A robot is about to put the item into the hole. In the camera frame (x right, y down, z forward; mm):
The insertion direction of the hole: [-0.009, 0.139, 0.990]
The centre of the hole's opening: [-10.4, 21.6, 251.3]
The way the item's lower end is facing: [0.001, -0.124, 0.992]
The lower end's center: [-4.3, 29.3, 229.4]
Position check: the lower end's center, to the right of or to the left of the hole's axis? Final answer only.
right

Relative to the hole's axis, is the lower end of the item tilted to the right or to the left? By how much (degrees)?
right, 1°

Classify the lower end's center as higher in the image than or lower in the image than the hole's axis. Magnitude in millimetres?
lower, 10.7 mm

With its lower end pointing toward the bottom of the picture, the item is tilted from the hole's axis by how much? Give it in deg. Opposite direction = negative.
-15
